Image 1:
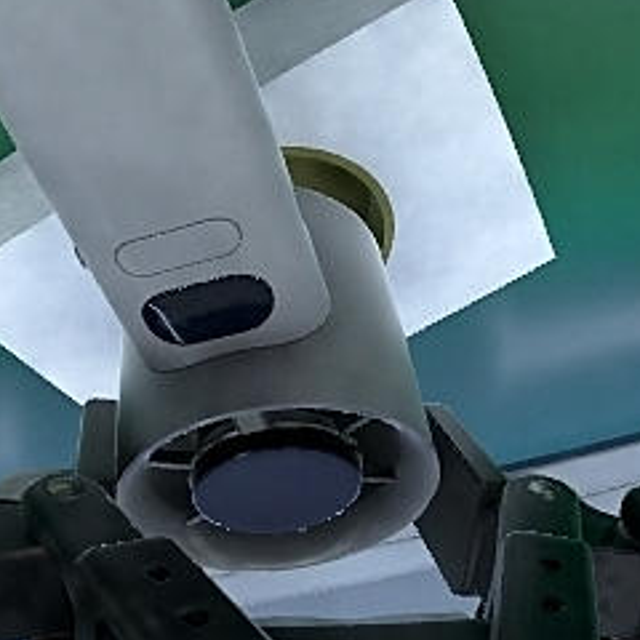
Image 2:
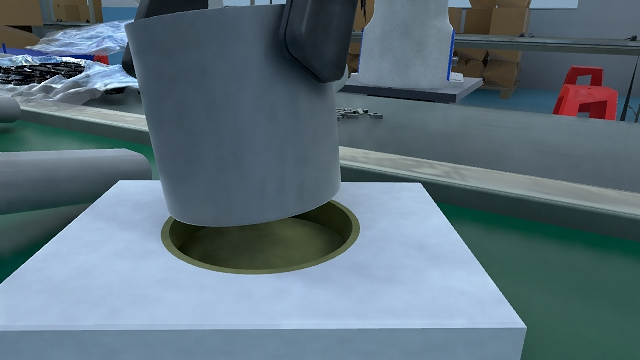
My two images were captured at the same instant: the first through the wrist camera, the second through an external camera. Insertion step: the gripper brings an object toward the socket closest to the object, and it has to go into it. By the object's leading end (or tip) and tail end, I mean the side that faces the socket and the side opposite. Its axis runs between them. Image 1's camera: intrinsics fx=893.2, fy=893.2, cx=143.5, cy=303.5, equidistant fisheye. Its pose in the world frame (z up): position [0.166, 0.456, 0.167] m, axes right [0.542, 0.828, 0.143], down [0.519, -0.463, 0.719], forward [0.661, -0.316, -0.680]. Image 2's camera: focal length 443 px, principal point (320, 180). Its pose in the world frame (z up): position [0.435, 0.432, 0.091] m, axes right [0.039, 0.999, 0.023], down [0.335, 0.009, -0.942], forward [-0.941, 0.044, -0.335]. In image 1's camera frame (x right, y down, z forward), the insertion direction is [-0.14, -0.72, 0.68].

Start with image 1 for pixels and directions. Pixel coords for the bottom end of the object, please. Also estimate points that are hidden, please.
(253, 281)
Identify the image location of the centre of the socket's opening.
(262, 259)
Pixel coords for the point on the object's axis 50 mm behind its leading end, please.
(276, 483)
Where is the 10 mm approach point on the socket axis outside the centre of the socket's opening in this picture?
(272, 291)
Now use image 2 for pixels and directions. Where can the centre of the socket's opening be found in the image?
(263, 222)
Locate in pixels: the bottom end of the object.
(256, 194)
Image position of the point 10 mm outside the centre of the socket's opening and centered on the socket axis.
(262, 193)
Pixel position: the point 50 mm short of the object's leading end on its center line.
(232, 32)
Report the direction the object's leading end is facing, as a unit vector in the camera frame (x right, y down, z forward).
[0.10, 0.96, 0.27]
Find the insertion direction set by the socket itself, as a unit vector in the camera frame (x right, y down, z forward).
[-0.02, 0.94, 0.33]
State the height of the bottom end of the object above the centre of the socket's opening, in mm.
8.1 mm
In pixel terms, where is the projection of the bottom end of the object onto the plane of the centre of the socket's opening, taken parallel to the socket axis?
(257, 217)
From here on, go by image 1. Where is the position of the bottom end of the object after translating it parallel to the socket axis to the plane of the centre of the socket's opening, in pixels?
(245, 255)
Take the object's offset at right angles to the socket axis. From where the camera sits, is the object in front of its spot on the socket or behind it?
in front
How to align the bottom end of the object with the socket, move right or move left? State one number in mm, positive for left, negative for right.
-3.2
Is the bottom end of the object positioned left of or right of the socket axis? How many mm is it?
left, 3.2 mm
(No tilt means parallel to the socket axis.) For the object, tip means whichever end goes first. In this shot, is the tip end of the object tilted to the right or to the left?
It's tilted to the right.
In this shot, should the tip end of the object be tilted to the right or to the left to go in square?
It should be tilted to the left.
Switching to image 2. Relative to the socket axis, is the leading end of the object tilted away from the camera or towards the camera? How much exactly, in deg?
towards, 5°
